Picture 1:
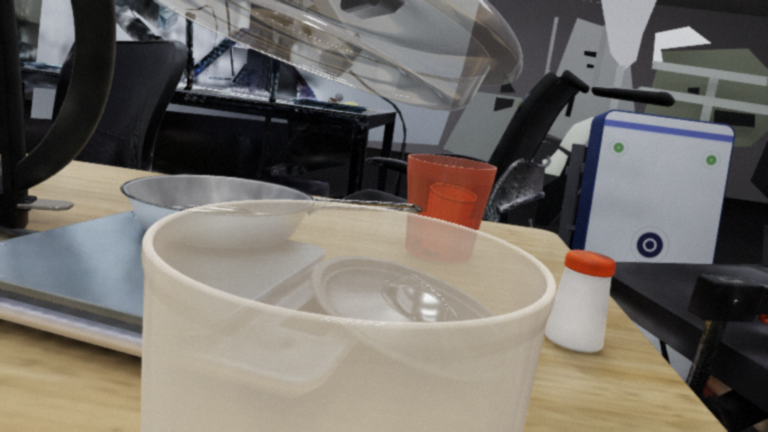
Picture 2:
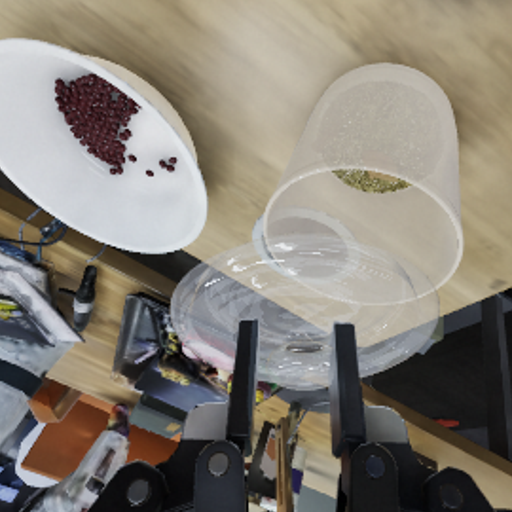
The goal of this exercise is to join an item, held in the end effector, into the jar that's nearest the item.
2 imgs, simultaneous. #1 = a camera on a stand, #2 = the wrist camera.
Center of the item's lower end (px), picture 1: [295, 50]
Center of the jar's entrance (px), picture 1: [355, 243]
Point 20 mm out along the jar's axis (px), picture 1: [366, 155]
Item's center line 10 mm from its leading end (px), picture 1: [311, 4]
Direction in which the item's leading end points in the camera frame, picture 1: [-0.34, 0.93, 0.10]
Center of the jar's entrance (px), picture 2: [356, 247]
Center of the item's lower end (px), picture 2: [304, 300]
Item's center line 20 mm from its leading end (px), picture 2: [304, 350]
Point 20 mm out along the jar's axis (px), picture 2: [349, 282]
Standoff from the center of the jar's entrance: 40.1 mm
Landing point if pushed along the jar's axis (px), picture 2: [325, 225]
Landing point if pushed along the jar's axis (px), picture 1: [279, 230]
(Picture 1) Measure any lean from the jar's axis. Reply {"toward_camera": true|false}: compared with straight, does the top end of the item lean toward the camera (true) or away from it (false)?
{"toward_camera": false}
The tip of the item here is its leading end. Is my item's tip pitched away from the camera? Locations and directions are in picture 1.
No.
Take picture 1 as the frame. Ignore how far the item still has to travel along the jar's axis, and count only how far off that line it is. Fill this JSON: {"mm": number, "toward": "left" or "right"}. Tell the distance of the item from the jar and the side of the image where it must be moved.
{"mm": 17.4, "toward": "right"}
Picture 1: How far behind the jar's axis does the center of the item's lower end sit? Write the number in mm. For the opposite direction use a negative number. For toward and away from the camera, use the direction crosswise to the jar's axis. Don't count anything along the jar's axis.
+4.0
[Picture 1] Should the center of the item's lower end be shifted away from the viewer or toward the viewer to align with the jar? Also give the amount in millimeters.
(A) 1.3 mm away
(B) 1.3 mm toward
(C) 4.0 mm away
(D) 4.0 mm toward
D
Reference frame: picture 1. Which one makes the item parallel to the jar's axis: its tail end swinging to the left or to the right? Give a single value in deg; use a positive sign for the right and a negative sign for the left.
-13
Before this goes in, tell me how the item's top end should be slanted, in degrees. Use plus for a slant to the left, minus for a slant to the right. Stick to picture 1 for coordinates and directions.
+13°
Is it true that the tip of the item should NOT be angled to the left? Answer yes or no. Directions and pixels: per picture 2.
yes
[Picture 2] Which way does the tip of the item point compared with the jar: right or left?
Left
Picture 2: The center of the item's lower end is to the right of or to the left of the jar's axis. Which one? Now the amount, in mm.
15.4 mm left
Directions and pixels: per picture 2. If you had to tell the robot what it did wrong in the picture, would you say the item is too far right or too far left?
I'd say it's too far left.
